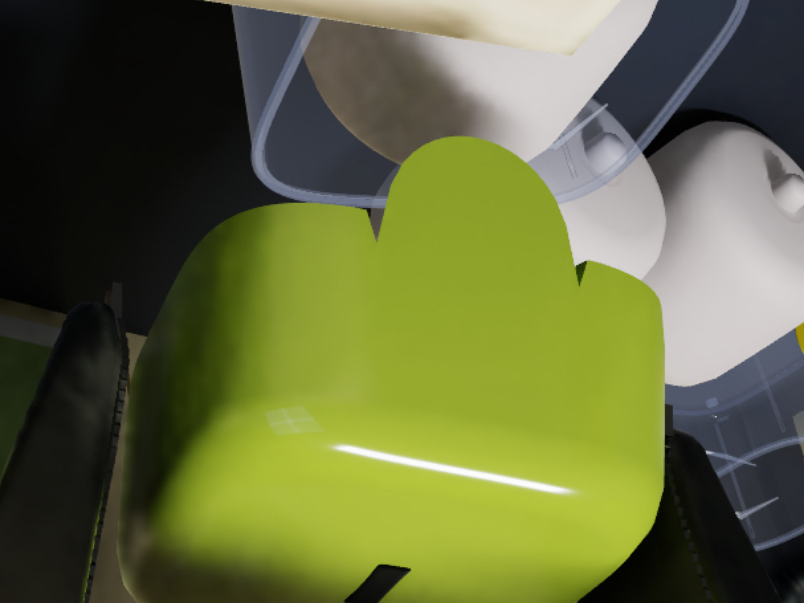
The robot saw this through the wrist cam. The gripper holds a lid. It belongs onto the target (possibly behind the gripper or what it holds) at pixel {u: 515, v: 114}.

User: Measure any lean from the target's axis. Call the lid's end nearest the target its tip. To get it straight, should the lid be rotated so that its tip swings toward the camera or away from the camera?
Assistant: Toward the camera

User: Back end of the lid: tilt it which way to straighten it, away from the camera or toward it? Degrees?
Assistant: Away from the camera, 4°

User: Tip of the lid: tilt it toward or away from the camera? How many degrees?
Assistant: Toward, 4°

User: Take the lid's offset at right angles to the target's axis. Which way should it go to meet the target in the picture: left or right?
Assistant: Right

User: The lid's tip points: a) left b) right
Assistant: b

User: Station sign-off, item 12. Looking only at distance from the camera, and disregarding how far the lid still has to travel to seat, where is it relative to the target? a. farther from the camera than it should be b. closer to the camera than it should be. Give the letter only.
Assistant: b

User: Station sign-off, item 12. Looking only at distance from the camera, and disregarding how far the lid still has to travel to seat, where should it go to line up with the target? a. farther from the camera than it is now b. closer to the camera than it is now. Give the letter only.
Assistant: a
